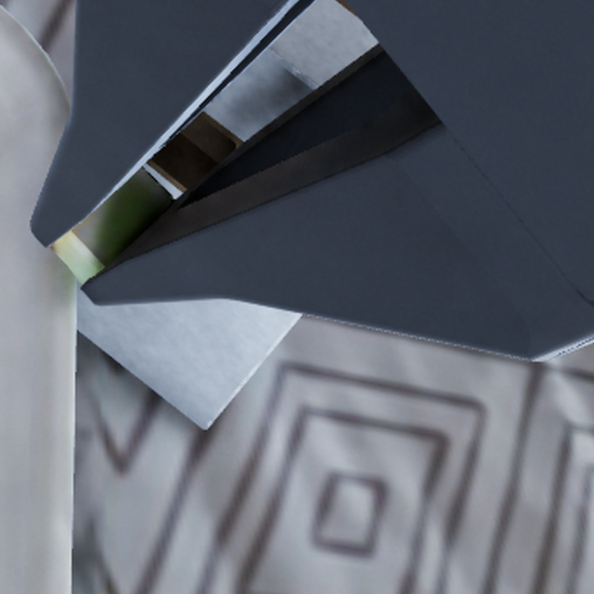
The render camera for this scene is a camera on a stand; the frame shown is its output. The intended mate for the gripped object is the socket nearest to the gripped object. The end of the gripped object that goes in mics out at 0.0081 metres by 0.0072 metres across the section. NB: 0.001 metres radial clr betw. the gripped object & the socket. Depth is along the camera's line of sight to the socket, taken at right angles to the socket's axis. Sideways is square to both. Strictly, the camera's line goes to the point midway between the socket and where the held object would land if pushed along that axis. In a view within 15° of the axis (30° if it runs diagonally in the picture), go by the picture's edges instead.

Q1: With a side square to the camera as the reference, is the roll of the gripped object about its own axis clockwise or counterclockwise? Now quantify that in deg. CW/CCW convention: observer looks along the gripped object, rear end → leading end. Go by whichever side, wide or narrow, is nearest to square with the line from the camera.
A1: 3° counterclockwise
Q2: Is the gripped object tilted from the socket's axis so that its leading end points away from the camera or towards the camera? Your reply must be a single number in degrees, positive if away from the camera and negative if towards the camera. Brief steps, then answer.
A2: Leading end at [148, 191]
10 mm back along its center line: [91, 246]
If it were straight, that would be at [106, 234]
The difference has a component of 24.1 px away from the camera
At about 6.47 px/mm, that's 24.1 / 6.47 = 3.7 mm
Its rear end leans asin(3.7 / 10) = 22° that way, so its leading end points towards the camera
Answer: -22
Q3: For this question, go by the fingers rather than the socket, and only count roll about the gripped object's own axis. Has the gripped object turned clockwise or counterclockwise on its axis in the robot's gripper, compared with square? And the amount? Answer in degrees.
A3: 7° counterclockwise
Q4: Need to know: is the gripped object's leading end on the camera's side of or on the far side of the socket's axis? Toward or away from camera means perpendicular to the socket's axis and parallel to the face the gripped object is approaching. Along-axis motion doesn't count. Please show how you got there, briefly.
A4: Leading end at [148, 191], socket at [189, 150]
Gap along the axis ≈ 13.8 mm
Pushed straight in, it lands at [202, 136]
Its miss has a component of 18.4 px towards the camera
Scale that way ≈ 6.57 px/mm
Offset = 18.4 / 6.57 = 2.8 mm
Answer: camera's side
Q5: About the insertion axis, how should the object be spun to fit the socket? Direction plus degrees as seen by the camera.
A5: CCW 7°
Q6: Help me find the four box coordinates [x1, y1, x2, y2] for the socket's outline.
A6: [143, 98, 237, 200]
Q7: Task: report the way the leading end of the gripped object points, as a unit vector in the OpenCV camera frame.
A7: [0.68, -0.69, 0.27]
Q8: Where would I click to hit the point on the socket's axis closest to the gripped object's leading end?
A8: [136, 205]
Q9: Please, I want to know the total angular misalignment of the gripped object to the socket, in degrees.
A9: 22
